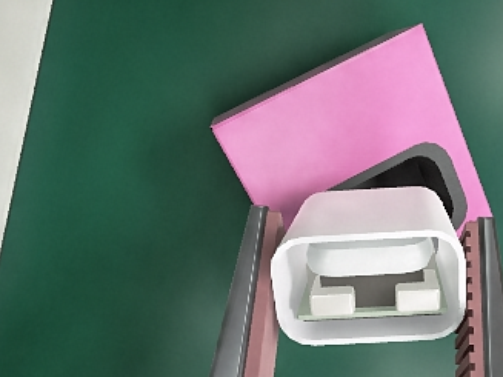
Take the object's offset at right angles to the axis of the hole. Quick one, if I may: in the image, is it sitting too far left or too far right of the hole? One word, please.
left
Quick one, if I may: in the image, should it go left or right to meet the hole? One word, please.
right
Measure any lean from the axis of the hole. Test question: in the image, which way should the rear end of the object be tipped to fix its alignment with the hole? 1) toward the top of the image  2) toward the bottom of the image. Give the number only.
1
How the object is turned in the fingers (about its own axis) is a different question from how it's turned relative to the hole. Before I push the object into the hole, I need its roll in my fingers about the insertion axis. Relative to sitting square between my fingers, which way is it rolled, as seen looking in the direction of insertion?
Counterclockwise
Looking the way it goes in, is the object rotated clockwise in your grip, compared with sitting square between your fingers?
No
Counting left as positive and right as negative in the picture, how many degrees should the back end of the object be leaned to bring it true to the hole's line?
-15.1°
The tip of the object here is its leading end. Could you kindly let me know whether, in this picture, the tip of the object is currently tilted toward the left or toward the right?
The tip is tilted toward the right.
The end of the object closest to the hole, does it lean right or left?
It leans right.
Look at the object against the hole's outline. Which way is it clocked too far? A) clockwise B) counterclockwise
A
